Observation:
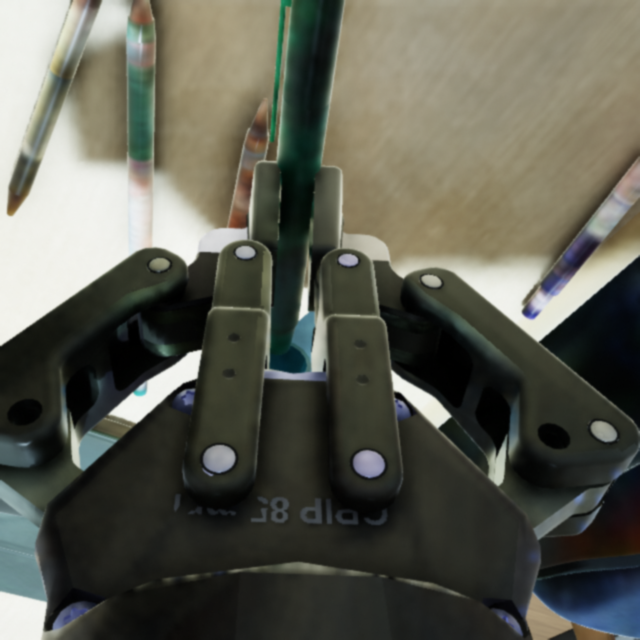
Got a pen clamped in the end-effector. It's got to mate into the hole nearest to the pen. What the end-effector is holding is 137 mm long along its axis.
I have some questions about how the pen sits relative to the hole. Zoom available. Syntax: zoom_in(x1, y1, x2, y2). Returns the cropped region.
zoom_in(200, 250, 380, 430)
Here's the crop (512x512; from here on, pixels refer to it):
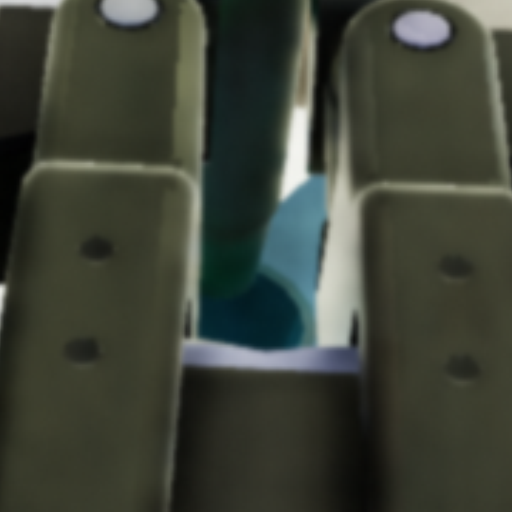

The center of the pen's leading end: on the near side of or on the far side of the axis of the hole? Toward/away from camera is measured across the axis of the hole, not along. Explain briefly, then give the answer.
Leading end at (220, 271), hole at (235, 317)
Gap along the axis ≈ 3.5 mm
Pushed straight in, it lands at (214, 290)
Its miss has a component of 18.8 px to the far side
Scale that way ≈ 5.98 px/mm
Offset = 18.8 / 5.98 = 3.1 mm
Answer: Far side

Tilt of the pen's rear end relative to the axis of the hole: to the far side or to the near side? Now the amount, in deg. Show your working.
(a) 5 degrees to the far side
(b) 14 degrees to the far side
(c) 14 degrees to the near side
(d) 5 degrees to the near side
If it were straight, the pen would be seen about 45° from end-on
It's seen about 40° from end-on
Its rear end leans 45 - 40 = 5° to the near side, so its leading end points to the far side
Answer: d

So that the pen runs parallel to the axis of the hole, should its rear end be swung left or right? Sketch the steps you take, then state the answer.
Leading end at (220, 271)
30 mm back along its center line: (241, 97)
If it were straight, that would be at (281, 90)
The difference has a component of 35.3 px left
At about 9.08 px/mm, that's 35.3 / 9.08 = 3.9 mm
Its rear end leans asin(3.9 / 30) = 7° that way, so its leading end points right
Answer: Right

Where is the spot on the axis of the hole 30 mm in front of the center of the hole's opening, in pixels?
(297, 140)

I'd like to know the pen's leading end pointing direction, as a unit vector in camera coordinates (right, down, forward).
[-0.12, 0.66, 0.74]

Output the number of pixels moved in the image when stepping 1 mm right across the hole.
8.3

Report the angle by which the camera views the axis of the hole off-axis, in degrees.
44 degrees
